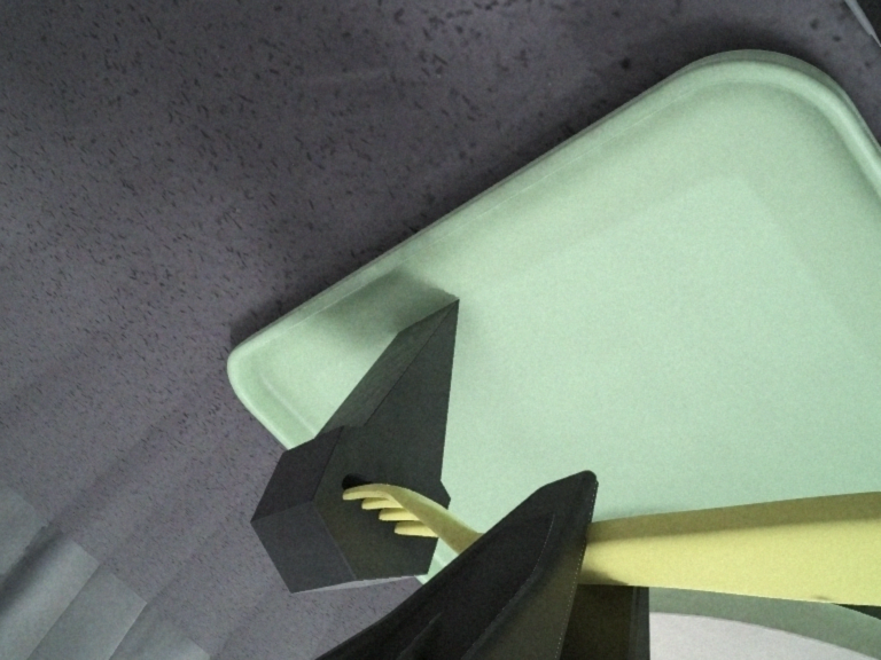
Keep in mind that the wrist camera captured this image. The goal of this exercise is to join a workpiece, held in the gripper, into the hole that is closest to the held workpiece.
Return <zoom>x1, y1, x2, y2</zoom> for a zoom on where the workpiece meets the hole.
<zoom>230, 270, 580, 620</zoom>
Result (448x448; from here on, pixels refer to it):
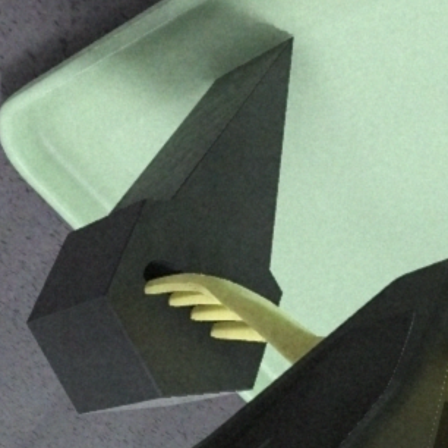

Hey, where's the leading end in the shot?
x=182, y=307

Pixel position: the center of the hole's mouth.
x=200, y=294

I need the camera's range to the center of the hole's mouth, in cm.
22.8 cm

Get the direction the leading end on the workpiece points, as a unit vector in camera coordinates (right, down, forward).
[-0.58, 0.20, 0.79]

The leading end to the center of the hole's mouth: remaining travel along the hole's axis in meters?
0.002 m

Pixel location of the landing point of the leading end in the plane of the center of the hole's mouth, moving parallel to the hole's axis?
x=176, y=309

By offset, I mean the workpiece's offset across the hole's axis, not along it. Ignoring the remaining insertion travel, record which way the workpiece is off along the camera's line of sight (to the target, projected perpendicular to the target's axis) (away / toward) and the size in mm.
Toward, 7 mm

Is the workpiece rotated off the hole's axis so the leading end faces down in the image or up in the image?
Up

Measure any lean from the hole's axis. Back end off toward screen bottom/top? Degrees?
Toward screen bottom, 7°
